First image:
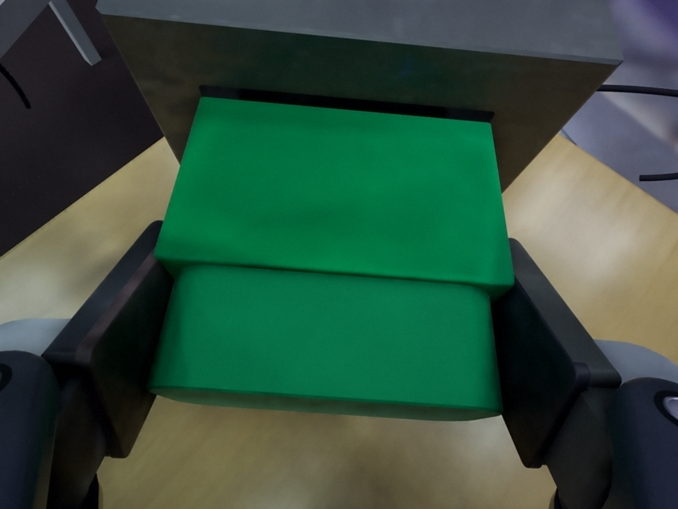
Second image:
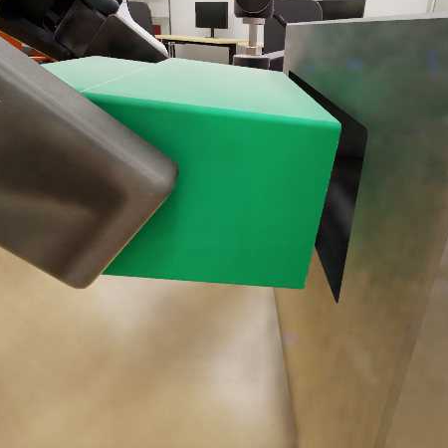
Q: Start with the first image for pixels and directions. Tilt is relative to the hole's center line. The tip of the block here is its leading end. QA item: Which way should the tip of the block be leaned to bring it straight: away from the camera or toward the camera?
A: The tip should be leaned 5.2° toward the camera.

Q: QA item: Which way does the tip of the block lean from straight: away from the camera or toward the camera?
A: The tip leans 5.2° away from the camera.

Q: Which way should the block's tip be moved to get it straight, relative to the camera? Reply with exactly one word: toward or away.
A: toward

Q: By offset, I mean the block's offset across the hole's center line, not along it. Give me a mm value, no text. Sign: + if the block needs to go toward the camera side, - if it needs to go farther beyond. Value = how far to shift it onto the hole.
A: -0.8
